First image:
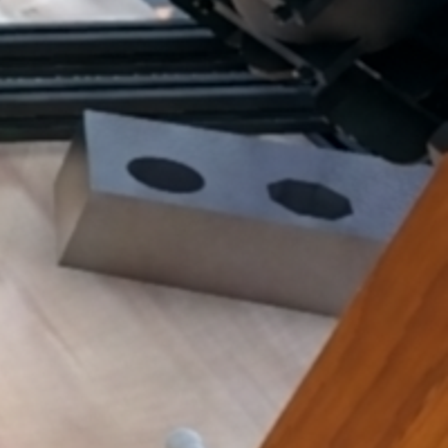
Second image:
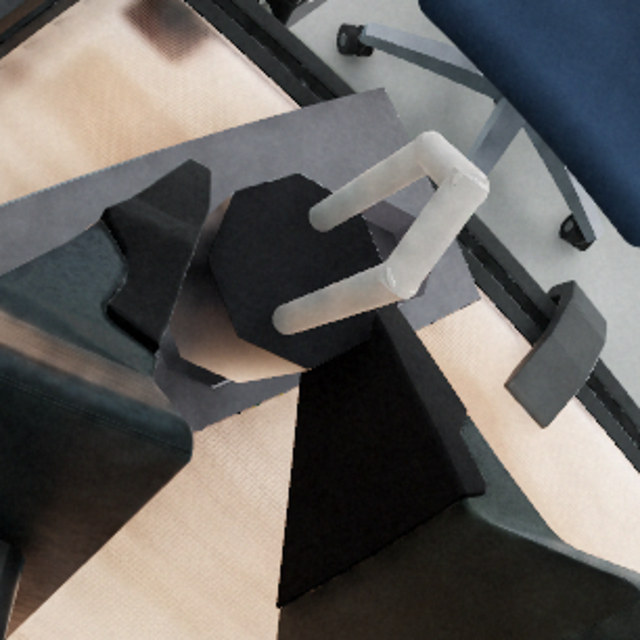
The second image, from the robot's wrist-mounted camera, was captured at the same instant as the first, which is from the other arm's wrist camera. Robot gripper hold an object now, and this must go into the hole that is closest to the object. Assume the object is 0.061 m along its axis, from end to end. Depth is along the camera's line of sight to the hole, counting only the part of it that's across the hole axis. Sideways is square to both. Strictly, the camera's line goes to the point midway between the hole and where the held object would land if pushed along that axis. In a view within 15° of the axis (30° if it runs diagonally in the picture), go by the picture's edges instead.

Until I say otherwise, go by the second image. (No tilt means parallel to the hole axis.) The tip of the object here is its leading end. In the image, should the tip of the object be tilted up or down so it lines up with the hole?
up

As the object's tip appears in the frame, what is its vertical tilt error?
Tip tilted down

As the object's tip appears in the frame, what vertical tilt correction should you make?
Tip tilted up

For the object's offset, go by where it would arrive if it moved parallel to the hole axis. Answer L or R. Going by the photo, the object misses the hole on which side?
L

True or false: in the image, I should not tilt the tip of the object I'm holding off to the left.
True

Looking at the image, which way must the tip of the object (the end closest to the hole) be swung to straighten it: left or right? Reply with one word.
right

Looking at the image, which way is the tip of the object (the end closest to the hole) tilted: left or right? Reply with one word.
left
